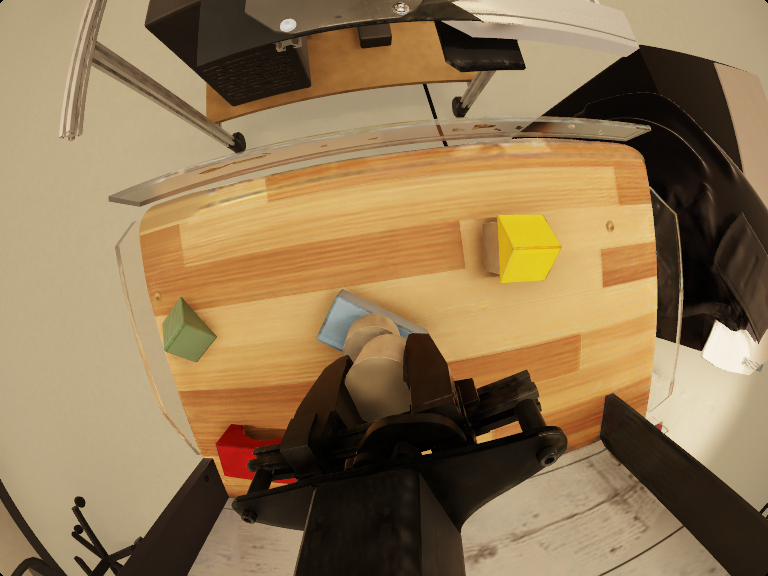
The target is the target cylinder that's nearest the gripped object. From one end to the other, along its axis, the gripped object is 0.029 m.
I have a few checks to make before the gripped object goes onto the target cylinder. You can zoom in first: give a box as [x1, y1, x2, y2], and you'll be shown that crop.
[270, 260, 460, 450]
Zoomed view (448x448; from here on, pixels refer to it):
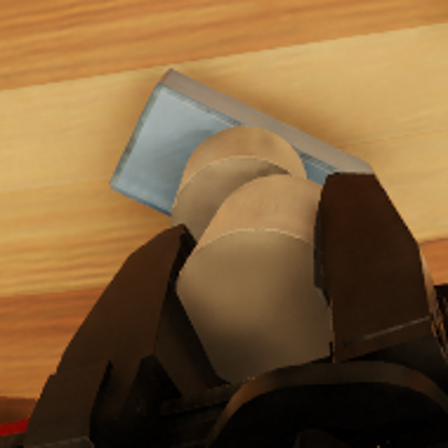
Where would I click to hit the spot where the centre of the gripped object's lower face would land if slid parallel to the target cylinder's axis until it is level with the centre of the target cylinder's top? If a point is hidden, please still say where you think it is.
(283, 235)
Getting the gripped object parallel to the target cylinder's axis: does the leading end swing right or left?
Left
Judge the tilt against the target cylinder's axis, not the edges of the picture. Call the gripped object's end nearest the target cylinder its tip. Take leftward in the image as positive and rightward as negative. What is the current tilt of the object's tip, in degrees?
-9°
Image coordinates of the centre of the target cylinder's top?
(243, 227)
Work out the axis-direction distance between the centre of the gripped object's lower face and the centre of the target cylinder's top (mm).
6 mm
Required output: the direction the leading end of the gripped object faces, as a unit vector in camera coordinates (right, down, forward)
[0.14, -0.14, 0.98]
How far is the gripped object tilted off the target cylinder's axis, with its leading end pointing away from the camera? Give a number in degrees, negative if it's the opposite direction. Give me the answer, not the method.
-1
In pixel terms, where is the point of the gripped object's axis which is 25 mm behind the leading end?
(265, 302)
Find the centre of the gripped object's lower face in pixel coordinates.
(284, 245)
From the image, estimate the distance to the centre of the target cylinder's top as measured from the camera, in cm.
15.2 cm
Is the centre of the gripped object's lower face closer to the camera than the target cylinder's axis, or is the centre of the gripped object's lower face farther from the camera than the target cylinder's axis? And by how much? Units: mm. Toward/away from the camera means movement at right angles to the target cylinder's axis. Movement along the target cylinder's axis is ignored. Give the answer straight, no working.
Farther, 2 mm
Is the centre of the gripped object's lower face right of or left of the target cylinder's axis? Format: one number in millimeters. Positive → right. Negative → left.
8
